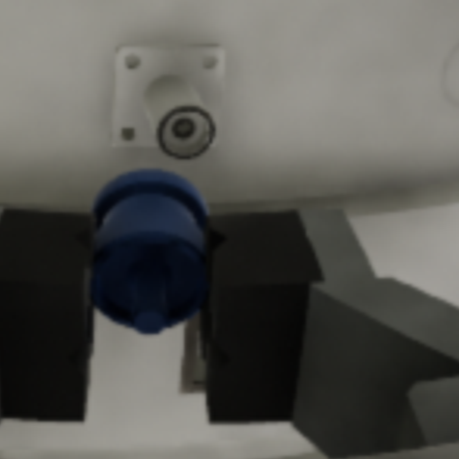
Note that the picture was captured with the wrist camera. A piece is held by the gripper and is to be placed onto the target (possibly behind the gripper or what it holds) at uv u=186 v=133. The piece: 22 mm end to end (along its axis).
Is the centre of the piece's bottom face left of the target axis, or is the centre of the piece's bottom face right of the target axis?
Left
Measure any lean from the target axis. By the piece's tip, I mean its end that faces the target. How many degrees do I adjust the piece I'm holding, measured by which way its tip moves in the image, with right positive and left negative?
-8°
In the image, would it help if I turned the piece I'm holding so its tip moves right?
No
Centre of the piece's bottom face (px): (149, 218)
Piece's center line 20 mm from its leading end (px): (149, 310)
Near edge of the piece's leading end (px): (129, 170)
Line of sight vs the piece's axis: 29 deg
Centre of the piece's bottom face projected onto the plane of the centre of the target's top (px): (131, 162)
